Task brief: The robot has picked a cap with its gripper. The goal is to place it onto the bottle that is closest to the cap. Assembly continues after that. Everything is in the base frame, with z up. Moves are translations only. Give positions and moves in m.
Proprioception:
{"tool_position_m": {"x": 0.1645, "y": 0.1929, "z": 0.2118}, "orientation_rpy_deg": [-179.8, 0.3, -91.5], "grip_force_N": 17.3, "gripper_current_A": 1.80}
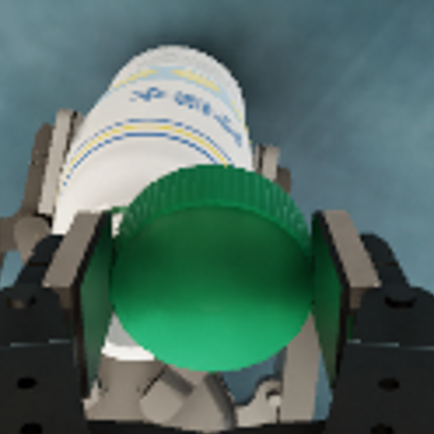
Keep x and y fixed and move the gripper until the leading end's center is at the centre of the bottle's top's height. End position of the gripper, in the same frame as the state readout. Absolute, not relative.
{"x": 0.1645, "y": 0.1929, "z": 0.2010}
